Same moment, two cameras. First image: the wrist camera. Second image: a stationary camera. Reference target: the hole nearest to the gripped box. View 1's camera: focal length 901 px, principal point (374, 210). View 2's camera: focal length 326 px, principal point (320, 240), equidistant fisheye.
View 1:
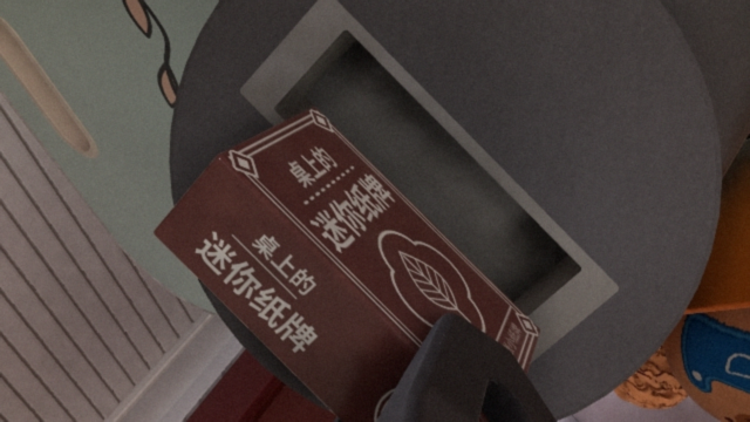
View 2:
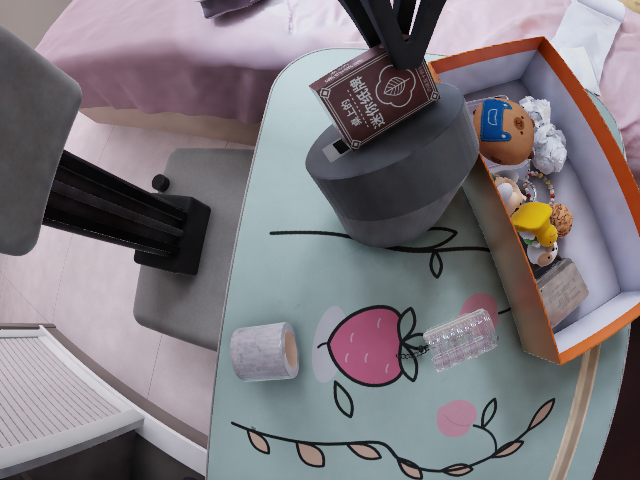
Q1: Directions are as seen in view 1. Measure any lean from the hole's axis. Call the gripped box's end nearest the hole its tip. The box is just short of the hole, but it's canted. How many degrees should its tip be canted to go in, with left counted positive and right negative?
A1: +3°
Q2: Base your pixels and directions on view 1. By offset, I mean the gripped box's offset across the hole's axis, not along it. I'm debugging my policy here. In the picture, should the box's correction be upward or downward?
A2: Upward
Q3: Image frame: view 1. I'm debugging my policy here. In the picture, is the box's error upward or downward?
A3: Downward
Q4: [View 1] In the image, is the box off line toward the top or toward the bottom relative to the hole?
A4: Toward the bottom
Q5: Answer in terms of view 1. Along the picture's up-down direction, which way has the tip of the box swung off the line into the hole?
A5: Upward
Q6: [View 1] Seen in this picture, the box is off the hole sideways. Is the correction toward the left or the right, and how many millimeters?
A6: Toward the right, 5.0 mm
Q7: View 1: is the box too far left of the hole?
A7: yes
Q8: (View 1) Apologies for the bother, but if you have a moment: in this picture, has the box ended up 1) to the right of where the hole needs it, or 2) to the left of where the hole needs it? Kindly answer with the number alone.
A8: 2
